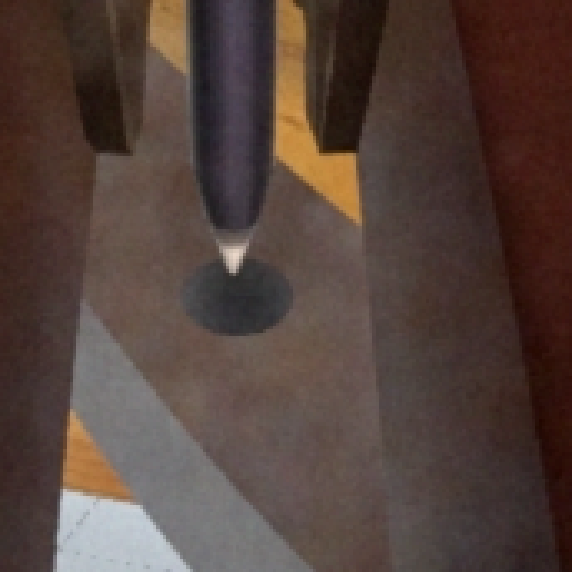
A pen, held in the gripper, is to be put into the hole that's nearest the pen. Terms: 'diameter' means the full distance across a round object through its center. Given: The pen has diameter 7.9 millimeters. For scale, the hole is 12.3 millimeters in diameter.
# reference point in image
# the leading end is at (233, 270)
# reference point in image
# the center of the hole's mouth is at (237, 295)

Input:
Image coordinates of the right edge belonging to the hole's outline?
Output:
(293, 293)
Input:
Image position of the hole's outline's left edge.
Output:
(180, 296)
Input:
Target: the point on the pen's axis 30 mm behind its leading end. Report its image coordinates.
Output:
(232, 44)
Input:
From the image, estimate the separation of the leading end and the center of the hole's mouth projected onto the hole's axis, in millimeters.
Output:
7.7 mm
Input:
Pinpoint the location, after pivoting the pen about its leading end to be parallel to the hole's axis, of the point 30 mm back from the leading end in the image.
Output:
(227, 46)
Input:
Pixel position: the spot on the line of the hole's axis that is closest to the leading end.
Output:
(235, 252)
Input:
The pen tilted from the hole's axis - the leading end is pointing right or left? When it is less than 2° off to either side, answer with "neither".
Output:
neither
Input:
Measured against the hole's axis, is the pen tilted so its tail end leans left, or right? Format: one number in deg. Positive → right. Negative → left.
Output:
0.8
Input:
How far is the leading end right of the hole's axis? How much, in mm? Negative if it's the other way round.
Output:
-0.3
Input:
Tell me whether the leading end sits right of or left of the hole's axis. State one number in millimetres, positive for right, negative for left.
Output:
-0.3
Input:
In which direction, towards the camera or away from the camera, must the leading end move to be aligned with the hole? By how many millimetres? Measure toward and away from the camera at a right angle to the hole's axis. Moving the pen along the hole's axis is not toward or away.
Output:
Away, 2.8 mm
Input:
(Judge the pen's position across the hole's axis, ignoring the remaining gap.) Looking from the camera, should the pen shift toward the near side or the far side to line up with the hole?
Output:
Far side
